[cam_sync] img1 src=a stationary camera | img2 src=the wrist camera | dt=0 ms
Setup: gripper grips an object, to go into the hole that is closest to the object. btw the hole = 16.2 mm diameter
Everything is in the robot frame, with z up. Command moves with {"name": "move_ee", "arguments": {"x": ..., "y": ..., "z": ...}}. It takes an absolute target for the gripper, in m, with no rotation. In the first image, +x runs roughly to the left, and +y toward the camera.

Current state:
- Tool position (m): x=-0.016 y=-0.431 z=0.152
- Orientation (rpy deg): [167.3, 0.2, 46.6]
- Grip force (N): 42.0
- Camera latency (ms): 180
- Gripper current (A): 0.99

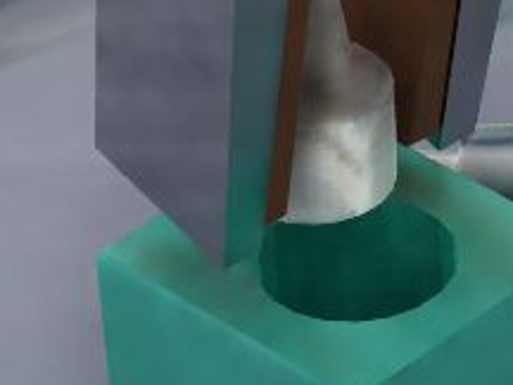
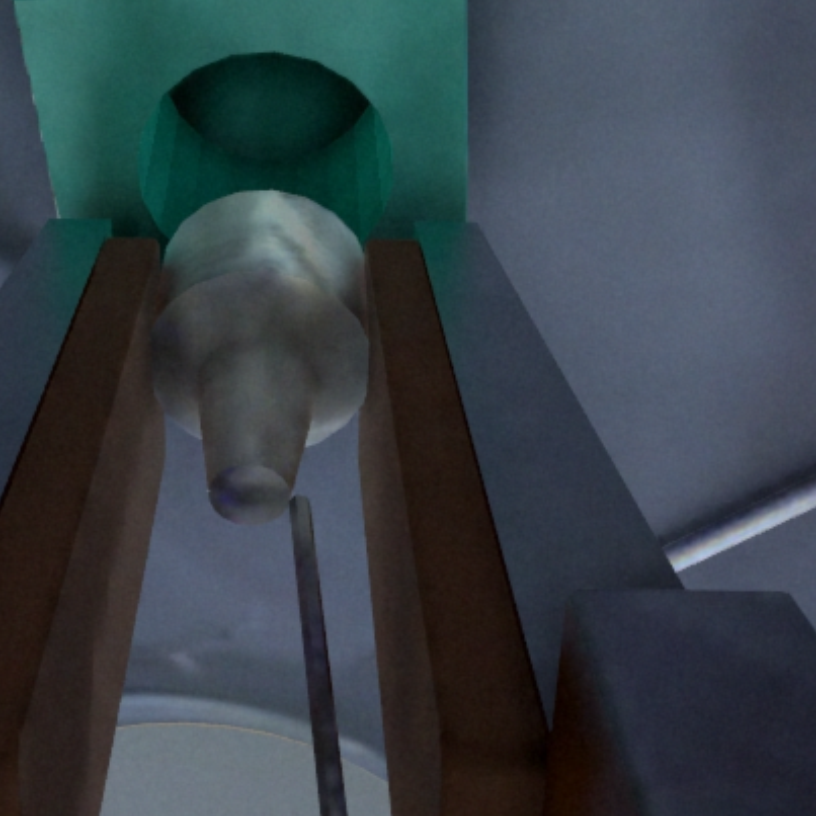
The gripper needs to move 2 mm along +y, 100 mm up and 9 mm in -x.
{"name": "move_ee", "arguments": {"x": -0.025, "y": -0.429, "z": 0.252}}
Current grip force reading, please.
42.0 N
